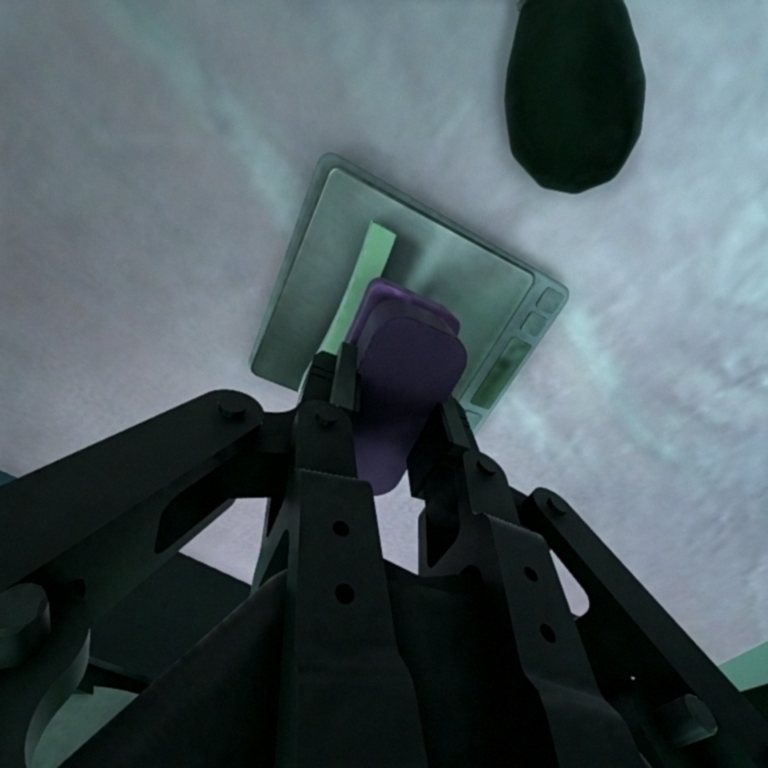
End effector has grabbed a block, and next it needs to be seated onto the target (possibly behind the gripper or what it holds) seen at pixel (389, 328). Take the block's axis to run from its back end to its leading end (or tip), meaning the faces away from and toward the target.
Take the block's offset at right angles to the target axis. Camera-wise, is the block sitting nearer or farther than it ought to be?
farther
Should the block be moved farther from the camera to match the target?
No
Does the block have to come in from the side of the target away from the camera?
Yes
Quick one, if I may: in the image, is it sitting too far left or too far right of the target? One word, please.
left
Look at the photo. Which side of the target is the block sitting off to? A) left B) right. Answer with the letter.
A
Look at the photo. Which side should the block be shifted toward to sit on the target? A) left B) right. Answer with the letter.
B
